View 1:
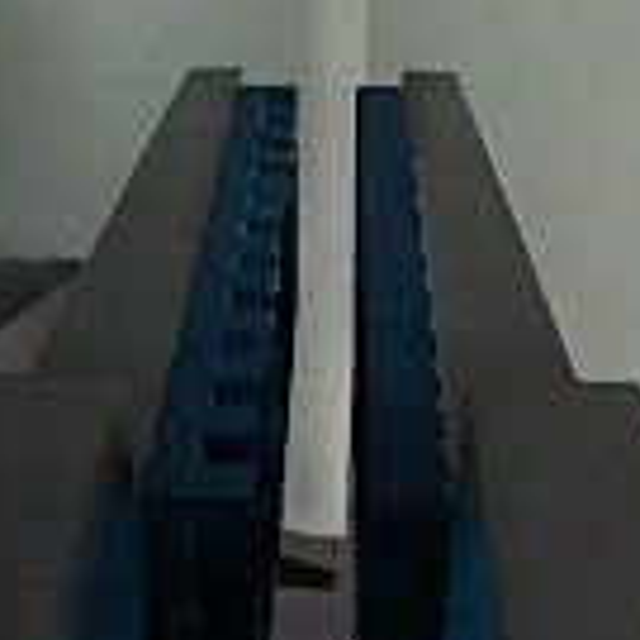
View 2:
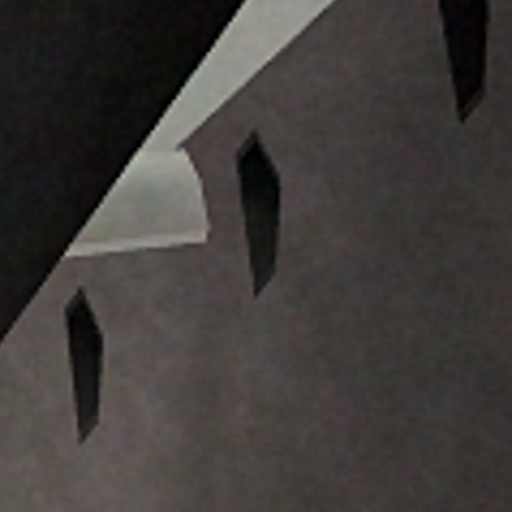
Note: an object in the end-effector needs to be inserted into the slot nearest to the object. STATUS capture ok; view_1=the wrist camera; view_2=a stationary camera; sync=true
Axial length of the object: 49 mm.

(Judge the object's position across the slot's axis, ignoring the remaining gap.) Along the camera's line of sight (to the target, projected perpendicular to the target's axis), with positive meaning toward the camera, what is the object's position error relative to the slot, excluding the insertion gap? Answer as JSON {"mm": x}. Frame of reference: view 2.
{"mm": -3}
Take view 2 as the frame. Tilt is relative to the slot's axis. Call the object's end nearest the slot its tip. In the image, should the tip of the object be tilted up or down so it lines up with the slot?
down
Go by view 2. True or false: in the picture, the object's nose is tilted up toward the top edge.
True
